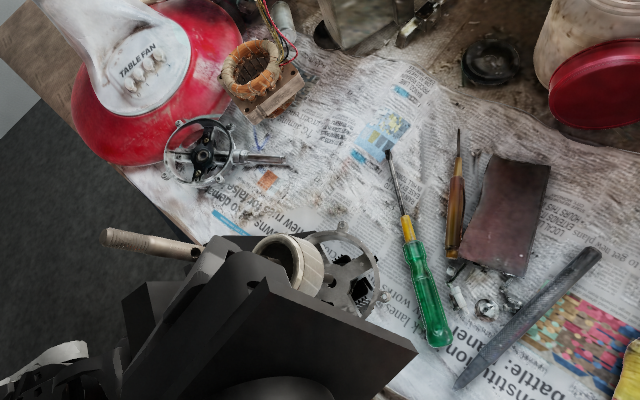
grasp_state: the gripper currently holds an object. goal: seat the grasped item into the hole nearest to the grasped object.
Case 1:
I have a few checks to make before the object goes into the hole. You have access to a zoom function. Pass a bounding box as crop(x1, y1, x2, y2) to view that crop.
crop(270, 220, 370, 320)
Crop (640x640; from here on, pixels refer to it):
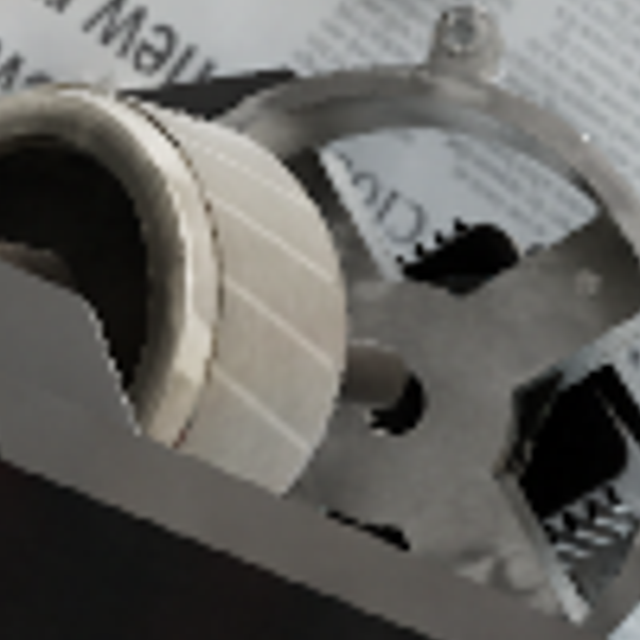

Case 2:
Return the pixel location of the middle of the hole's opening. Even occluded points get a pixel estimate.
(393, 401)

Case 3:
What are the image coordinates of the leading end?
(379, 377)

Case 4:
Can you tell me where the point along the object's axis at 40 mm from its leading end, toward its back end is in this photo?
(182, 340)

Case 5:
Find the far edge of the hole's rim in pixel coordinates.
(364, 388)

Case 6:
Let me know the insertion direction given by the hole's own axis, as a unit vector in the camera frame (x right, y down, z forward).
[0.29, 0.32, 0.90]

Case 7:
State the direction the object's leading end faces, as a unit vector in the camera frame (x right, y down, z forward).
[0.55, 0.28, 0.79]

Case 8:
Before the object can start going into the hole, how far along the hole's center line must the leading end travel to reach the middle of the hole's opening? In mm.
Unclear at this size: about 0 to 19 mm. A closer look would settle it.

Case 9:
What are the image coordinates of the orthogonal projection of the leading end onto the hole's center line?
(376, 393)

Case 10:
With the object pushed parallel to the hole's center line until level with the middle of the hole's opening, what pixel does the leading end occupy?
(396, 384)

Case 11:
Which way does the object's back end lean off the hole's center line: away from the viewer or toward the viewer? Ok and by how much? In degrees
away, 15°

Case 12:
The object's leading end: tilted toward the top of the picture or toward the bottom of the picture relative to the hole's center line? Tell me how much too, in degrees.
up, 7°

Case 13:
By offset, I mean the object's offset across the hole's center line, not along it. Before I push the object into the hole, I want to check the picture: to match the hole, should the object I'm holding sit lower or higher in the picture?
lower

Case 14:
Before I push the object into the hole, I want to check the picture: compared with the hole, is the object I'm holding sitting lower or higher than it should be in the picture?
higher

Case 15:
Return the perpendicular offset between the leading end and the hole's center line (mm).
2.0 mm
